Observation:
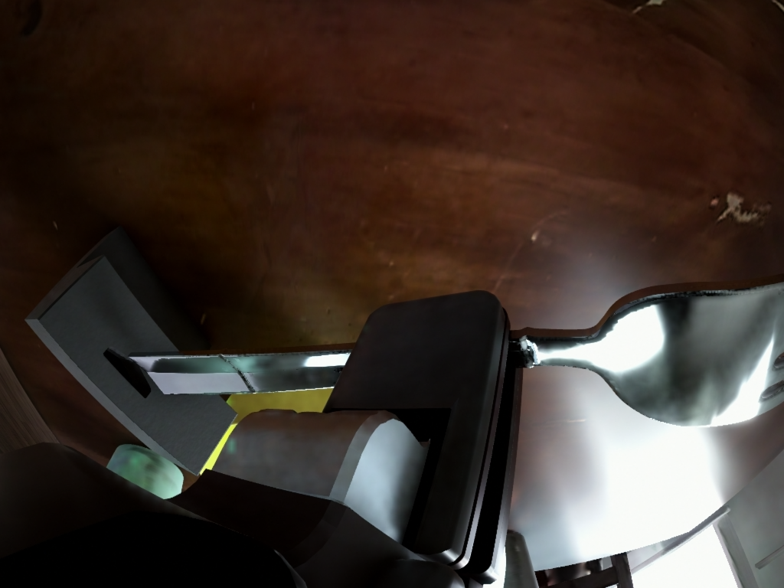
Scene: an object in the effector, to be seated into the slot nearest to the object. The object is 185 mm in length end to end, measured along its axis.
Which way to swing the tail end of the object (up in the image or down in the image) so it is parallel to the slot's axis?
Down

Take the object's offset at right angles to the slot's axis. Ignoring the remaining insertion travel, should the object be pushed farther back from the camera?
No.

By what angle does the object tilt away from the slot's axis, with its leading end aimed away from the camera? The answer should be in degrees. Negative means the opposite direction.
0

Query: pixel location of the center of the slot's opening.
x=130, y=369

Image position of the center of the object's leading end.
x=147, y=372

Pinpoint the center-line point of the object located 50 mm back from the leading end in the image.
x=239, y=371

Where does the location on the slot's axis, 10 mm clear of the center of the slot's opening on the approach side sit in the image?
x=141, y=372

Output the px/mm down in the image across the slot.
3.0

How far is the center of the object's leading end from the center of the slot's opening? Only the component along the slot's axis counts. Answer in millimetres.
7.8 mm

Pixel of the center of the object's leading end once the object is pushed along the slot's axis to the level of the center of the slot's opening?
x=138, y=370

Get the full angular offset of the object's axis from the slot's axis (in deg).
6°

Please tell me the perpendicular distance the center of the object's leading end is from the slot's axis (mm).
3.1 mm
